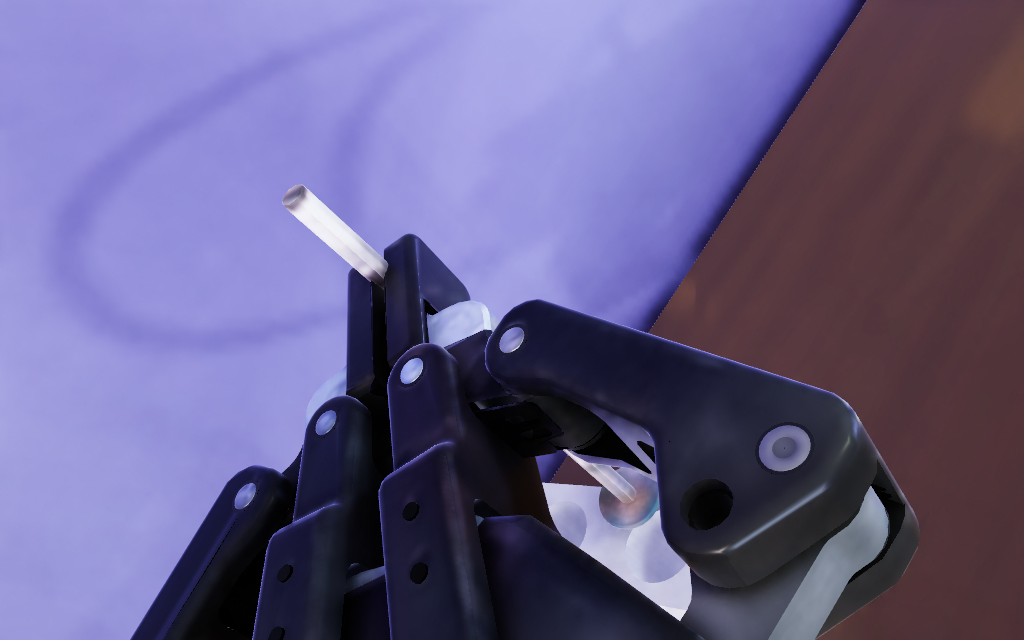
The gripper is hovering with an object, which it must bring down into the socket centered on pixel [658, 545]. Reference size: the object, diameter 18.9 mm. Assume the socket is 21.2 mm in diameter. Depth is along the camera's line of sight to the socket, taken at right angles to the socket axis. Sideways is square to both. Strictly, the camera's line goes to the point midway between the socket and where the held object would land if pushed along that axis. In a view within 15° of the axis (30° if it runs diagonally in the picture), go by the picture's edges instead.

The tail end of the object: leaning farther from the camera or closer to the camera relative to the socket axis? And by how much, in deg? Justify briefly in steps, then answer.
If it were straight, the object would be seen about 42° from end-on
It's seen about 35° from end-on
Its tail end leans 42 - 35 = 7° closer to the camera, so its leading end points farther from the camera
Answer: closer, 7°
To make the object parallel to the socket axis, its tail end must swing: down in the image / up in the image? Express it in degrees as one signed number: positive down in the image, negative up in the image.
0
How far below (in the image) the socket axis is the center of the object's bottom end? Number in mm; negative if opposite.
-5.0
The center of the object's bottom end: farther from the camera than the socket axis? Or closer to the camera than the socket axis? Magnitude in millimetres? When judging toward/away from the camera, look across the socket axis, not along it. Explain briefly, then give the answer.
Leading end at (631, 497), socket at (658, 545)
Gap along the axis ≈ 7.1 mm
Pushed straight in, it lands at (644, 509)
Its miss has a component of 34.6 px farther from the camera
Scale that way ≈ 2.86 px/mm
Offset = 34.6 / 2.86 = 12.1 mm
Answer: farther, 12.1 mm
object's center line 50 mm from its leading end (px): (539, 416)
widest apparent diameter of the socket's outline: 78 px
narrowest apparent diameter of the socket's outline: 63 px
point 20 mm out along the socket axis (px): (620, 513)
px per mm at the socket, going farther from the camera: 3.0
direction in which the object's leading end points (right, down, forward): [0.54, 0.53, 0.66]
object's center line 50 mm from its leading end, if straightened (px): (527, 406)
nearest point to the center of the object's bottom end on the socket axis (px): (645, 534)
